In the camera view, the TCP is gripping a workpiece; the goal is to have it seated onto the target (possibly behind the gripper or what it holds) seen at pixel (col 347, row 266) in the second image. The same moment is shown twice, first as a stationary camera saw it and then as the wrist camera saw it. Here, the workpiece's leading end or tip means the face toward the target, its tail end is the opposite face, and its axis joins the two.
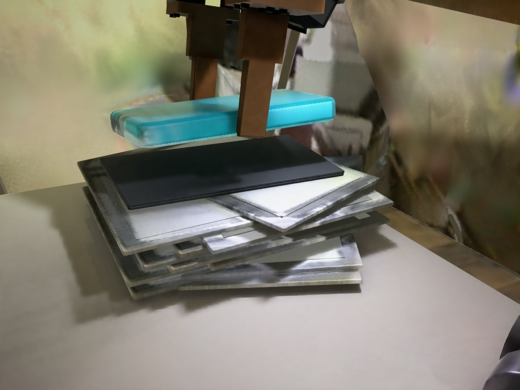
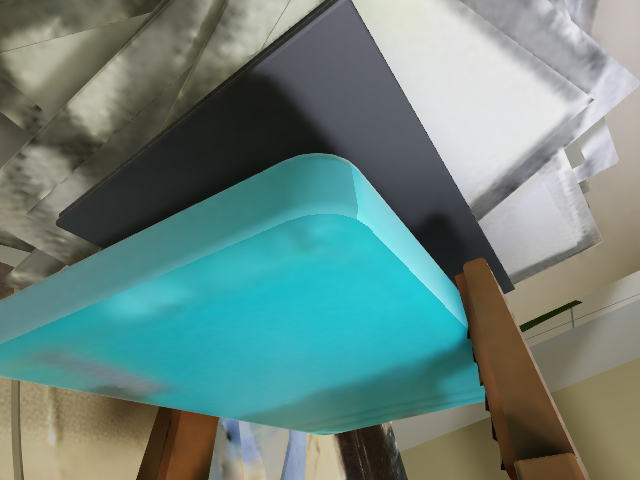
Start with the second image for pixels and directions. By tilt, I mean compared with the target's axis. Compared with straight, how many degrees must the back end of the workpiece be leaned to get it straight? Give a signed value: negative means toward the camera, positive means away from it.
-5°
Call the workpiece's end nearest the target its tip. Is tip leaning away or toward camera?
toward
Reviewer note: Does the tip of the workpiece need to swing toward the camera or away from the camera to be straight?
The tip needs to swing 5° away from the camera.
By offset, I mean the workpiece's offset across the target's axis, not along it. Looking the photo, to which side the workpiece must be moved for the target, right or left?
Right
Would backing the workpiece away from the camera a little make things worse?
No
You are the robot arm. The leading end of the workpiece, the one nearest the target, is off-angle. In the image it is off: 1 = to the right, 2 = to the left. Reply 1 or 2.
1
